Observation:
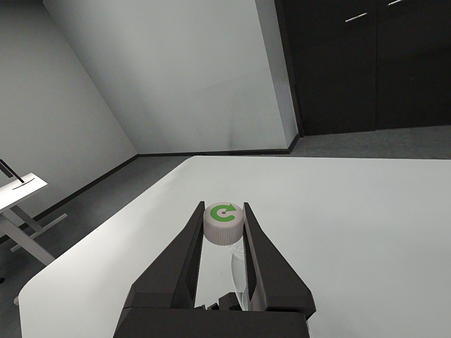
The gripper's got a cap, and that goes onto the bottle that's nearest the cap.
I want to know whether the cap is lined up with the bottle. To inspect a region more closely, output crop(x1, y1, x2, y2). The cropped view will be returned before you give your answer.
crop(170, 180, 280, 290)
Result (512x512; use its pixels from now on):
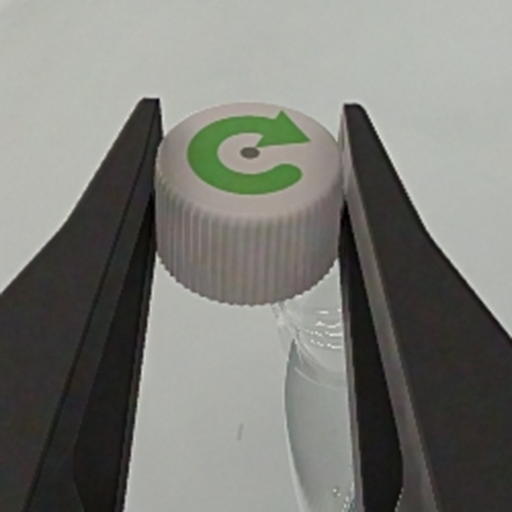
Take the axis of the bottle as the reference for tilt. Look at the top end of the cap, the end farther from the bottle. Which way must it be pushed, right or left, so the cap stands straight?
Left
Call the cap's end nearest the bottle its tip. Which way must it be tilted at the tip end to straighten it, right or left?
right
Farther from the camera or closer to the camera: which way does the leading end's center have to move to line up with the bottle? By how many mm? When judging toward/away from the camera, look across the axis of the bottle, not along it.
1 mm farther
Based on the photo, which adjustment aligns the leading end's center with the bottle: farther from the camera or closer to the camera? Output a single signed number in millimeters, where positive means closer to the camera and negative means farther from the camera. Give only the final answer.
-1
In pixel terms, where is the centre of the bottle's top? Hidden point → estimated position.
(333, 247)
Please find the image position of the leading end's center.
(247, 233)
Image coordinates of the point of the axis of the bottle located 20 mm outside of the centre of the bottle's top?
(298, 168)
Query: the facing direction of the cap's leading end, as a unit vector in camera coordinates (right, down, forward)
[-0.03, 0.91, 0.42]
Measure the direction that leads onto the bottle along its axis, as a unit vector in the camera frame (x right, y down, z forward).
[0.34, 0.83, 0.45]
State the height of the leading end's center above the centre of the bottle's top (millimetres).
13
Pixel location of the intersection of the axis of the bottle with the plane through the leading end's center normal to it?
(310, 196)
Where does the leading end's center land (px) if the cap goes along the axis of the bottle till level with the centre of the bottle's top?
(273, 284)
